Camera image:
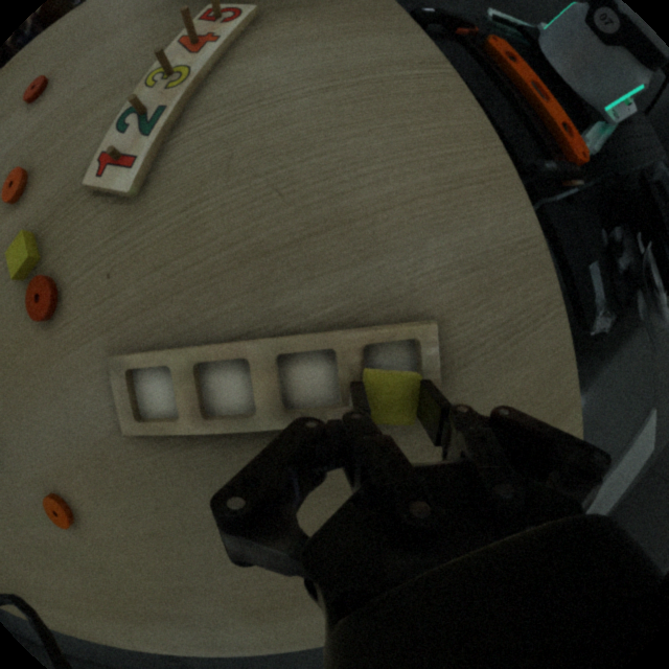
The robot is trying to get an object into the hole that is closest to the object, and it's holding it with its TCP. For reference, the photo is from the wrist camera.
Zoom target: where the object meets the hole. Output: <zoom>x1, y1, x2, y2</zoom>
<zoom>290, 280, 480, 470</zoom>
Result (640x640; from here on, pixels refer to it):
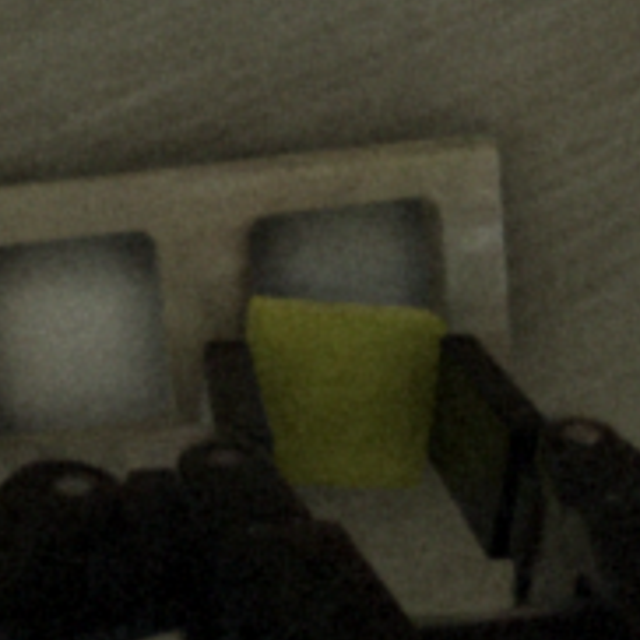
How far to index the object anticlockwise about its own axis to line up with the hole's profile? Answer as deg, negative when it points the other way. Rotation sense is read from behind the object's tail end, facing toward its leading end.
11
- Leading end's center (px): [330, 385]
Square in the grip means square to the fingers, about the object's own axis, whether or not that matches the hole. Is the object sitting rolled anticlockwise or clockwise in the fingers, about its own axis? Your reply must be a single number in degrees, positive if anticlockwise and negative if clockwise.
-6
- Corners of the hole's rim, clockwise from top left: [245, 216], [440, 193], [452, 389], [263, 419]
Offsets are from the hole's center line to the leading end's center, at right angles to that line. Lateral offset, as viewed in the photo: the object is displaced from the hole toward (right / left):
Left
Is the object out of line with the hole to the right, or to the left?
left
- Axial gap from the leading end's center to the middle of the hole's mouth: 5 mm
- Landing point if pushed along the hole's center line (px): [322, 377]
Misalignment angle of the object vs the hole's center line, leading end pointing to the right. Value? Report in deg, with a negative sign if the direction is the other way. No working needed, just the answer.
3
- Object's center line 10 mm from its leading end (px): [342, 402]
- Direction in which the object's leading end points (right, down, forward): [-0.04, -0.10, 0.99]
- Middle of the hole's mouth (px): [353, 306]
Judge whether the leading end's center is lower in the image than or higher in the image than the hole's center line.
Lower
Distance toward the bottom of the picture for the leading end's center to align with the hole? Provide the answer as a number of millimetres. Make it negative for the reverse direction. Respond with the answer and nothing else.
-13
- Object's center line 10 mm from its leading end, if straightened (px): [345, 400]
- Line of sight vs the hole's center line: 19°
